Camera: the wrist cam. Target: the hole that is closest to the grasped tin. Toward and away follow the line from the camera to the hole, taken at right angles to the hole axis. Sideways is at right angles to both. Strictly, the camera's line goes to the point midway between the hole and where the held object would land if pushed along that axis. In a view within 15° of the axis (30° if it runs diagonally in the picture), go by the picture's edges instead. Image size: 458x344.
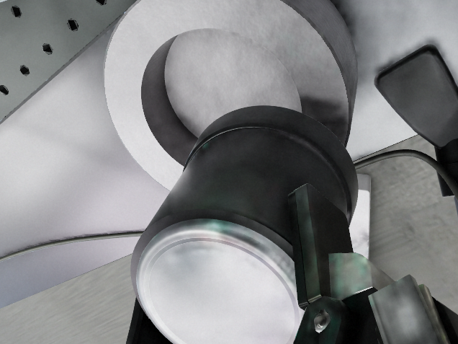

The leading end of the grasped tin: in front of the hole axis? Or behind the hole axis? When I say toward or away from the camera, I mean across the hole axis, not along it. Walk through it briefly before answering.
Leading end at (270, 185), hole at (218, 112)
Gap along the axis ≈ 18.2 mm
Pushed straight in, it lands at (278, 163)
Its miss has a component of 16.4 px away from the viewer
Scale that way ≈ 1.79 px/mm
Offset = 16.4 / 1.79 = 9.2 mm
Answer: Behind
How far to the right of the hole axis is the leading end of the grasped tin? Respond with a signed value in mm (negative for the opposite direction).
36.3
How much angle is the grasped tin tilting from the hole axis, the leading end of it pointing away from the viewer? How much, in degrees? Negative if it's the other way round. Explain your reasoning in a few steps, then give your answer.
If it were straight, the grasped tin would be seen about 38° from end-on
It's seen about 32° from end-on
Its tail end leans 38 - 32 = 6° toward the viewer, so its leading end points away from the viewer
Answer: 6
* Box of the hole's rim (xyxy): [141, 28, 301, 182]
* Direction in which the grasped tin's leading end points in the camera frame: [0.27, -0.41, 0.87]
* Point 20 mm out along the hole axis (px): (203, 132)
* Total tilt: 6°
